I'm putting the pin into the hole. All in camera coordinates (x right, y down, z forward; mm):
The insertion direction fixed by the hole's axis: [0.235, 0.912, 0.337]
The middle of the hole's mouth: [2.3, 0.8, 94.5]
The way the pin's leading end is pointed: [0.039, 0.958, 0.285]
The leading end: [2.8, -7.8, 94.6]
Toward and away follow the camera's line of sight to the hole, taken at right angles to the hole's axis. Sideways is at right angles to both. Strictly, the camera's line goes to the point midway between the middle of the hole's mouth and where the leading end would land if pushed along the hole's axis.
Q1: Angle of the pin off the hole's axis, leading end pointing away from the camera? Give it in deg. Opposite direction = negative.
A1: -3

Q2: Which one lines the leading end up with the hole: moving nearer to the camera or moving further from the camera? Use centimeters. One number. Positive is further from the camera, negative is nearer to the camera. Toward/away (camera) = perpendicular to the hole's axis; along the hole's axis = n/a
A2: -0.29

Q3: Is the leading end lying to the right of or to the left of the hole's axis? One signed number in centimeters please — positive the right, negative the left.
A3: 0.25

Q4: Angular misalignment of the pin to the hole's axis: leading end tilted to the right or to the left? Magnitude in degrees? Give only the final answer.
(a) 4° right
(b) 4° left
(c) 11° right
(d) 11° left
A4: d
